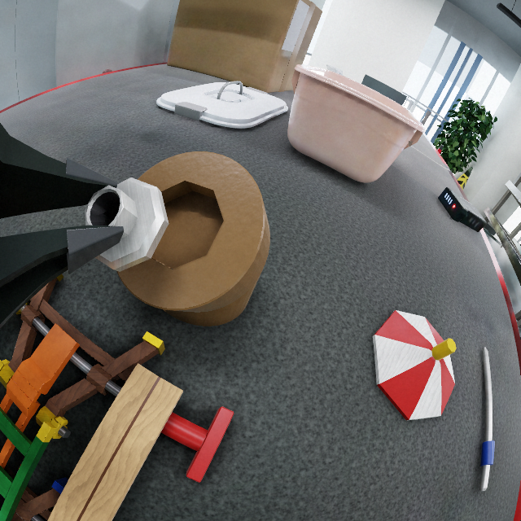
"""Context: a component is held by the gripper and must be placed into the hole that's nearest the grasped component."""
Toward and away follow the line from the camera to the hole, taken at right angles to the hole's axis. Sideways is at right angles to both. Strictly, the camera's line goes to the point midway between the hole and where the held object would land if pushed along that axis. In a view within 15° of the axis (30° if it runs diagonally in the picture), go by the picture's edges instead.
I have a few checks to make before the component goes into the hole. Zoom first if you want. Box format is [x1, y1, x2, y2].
[50, 150, 270, 370]
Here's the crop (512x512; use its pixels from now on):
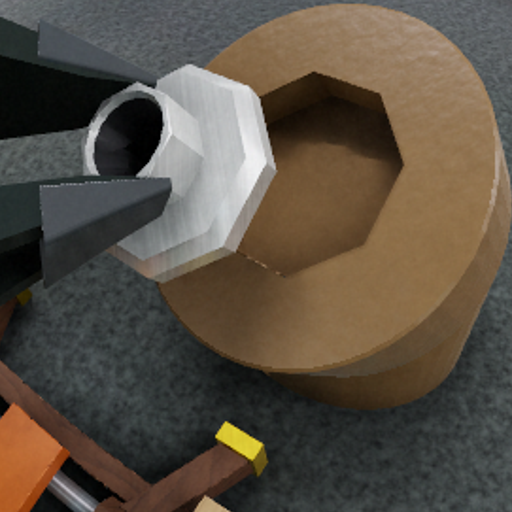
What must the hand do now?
Swing the component's back end 4 degrees away from the camera, pivoting on its leading end. Shift the component 17 mm up in the image and 13 mm toward the camera. Then slide it straight in.
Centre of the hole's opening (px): (298, 167)
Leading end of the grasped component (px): (180, 173)
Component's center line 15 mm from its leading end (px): (144, 150)
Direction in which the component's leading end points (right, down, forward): [0.04, 0.20, 0.98]
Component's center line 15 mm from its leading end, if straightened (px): (140, 149)
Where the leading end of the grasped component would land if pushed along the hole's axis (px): (224, 201)
